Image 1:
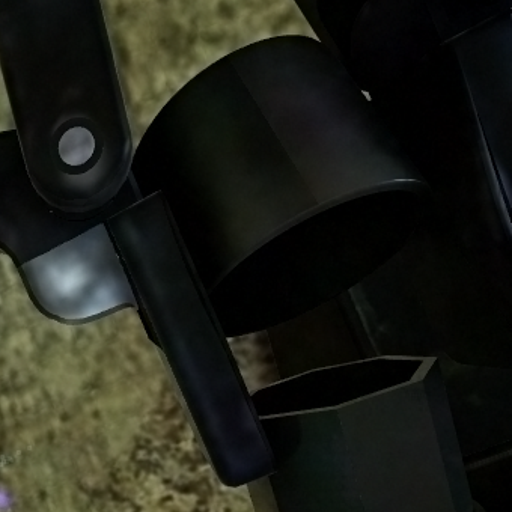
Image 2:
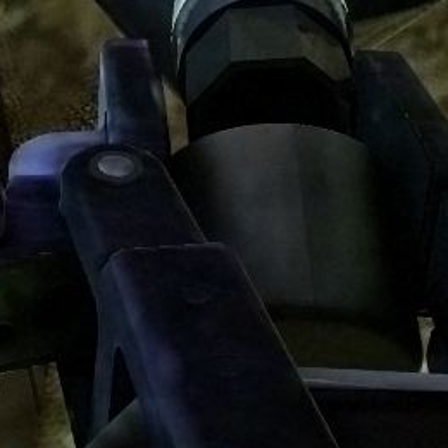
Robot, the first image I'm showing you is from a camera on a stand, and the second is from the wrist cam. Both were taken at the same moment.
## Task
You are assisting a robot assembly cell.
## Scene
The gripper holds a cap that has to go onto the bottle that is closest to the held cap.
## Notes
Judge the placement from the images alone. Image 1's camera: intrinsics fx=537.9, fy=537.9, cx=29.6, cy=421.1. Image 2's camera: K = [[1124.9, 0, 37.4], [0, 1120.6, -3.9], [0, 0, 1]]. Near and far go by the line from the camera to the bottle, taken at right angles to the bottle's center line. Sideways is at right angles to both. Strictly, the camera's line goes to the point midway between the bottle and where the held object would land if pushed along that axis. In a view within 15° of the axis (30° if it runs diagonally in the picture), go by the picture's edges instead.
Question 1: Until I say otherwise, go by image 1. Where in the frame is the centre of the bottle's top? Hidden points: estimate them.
[322, 385]
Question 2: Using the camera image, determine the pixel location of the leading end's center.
[303, 274]
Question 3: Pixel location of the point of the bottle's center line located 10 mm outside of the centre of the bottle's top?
[303, 317]
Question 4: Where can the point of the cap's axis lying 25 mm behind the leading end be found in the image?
[226, 142]
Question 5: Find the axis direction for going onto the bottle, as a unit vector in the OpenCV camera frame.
[0.33, 0.93, 0.13]
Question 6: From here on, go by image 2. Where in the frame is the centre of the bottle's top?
[273, 136]
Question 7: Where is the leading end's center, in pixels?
[268, 193]
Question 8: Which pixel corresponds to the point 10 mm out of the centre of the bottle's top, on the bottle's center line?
[277, 169]
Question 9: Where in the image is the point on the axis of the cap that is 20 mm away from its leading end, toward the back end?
[282, 331]
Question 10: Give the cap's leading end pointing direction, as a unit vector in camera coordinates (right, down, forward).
[0.05, -0.73, 0.68]
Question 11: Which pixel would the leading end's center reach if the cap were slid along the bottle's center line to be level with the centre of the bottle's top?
[261, 140]
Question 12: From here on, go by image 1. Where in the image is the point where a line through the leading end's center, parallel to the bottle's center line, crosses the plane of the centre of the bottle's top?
[332, 381]
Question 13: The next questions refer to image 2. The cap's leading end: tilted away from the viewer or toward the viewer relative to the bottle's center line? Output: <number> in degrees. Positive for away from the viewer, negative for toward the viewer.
-27
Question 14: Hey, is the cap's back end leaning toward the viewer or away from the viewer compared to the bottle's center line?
Away
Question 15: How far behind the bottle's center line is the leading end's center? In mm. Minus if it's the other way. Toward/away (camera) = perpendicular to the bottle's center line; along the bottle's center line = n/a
0.4
